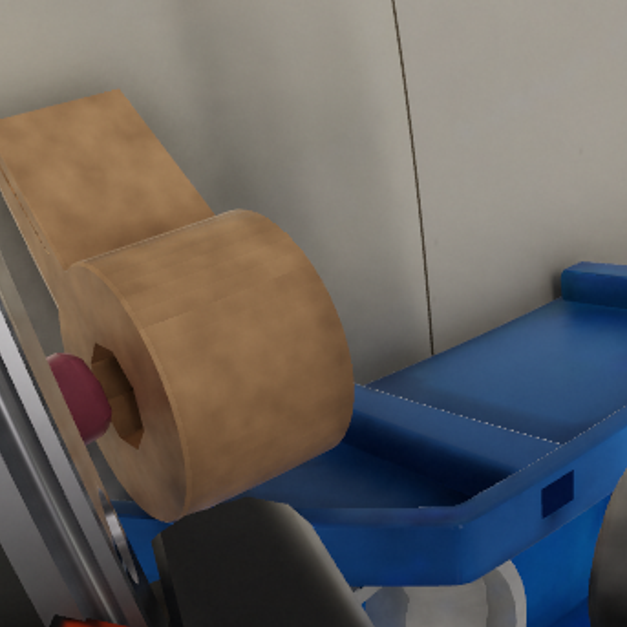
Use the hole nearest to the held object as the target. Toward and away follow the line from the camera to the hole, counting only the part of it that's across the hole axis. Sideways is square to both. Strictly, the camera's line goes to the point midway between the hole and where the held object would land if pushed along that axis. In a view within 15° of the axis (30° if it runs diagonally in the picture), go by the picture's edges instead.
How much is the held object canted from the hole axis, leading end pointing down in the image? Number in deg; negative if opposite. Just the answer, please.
-9
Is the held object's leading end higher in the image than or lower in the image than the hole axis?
Higher
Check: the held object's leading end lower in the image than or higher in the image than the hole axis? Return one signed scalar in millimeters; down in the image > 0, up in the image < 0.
-2.4
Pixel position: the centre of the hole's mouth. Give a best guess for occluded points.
(116, 396)
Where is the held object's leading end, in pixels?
(90, 388)
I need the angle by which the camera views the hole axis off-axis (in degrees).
73 deg
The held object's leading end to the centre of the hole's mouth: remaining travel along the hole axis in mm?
2.7 mm
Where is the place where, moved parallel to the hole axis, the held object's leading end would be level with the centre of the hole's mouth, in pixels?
(107, 382)
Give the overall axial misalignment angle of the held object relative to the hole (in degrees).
9 deg
